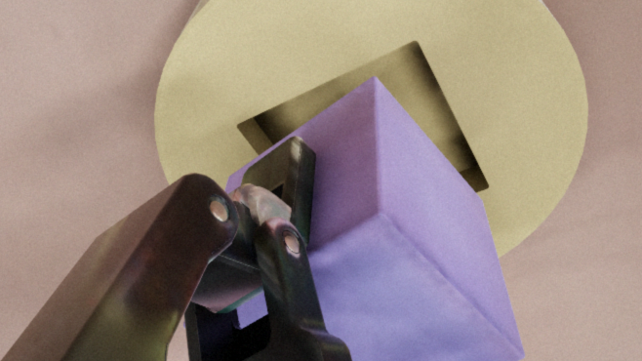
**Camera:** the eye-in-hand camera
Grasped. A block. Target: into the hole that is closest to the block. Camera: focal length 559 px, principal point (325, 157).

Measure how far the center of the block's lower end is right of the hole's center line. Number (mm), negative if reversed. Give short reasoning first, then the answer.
Leading end at (355, 188), hole at (366, 157)
Gap along the axis ≈ 13.0 mm
Pushed straight in, it lands at (355, 164)
Its miss has a component of 11.4 px left
Scale that way ≈ 2.86 px/mm
Offset = 11.4 / 2.86 = 4.0 mm
Final answer: -4.0
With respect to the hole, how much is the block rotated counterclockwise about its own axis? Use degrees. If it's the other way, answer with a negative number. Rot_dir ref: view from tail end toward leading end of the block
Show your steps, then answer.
Across its leading end, its midline runs from (288, 228) to (432, 141)
Matched to the hole, that would run from (278, 218) to (441, 153)
So it's rolled about 11° counterclockwise
Final answer: 11
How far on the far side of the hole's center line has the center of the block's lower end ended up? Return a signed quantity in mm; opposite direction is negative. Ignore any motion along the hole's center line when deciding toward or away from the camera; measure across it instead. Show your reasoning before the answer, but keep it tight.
Leading end at (355, 188), hole at (366, 157)
Gap along the axis ≈ 13.0 mm
Pushed straight in, it lands at (355, 164)
Its miss has a component of 6.6 px away from the camera
Scale that way ≈ 2.27 px/mm
Offset = 6.6 / 2.27 = 2.9 mm
Final answer: 2.9
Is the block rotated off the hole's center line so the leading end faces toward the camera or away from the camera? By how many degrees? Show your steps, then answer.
If it were straight, the block would be seen about 40° from end-on
It's seen about 39° from end-on
Its tail end leans 40 - 39 = 1° toward the camera, so its leading end points away from the camera
Final answer: away, 1 deg
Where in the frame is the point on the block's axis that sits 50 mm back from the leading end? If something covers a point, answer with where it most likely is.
(354, 308)
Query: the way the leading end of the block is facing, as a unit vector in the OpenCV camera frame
[0.05, -0.58, 0.81]
